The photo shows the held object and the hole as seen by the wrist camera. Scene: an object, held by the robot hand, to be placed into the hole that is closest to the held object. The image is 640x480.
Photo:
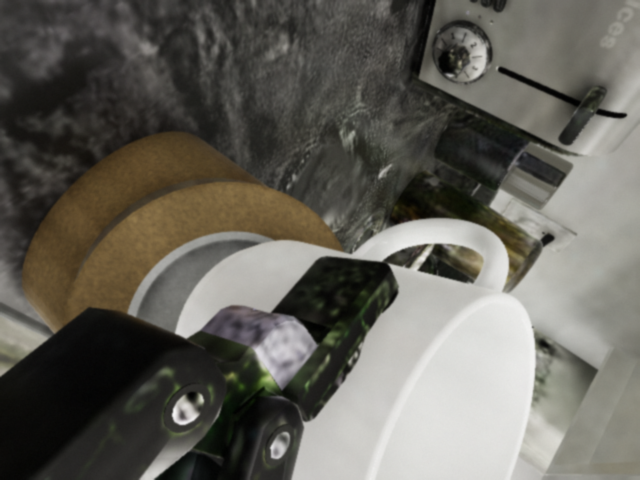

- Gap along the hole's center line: 17.7 mm
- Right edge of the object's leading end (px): [317, 306]
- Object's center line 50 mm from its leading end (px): [344, 381]
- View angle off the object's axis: 40°
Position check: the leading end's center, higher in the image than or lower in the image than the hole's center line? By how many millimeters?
Higher, 5.4 mm
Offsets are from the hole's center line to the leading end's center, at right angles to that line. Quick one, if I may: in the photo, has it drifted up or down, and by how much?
Up, 5.4 mm
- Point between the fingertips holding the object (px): [415, 353]
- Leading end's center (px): [254, 327]
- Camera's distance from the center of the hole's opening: 18.3 cm
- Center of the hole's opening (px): [231, 326]
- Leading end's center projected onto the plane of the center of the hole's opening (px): [243, 312]
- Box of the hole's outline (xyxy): [134, 240, 311, 407]
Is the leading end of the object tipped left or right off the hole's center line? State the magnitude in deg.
Left, 16°
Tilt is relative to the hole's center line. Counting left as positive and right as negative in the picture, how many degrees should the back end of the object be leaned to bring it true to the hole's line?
16°
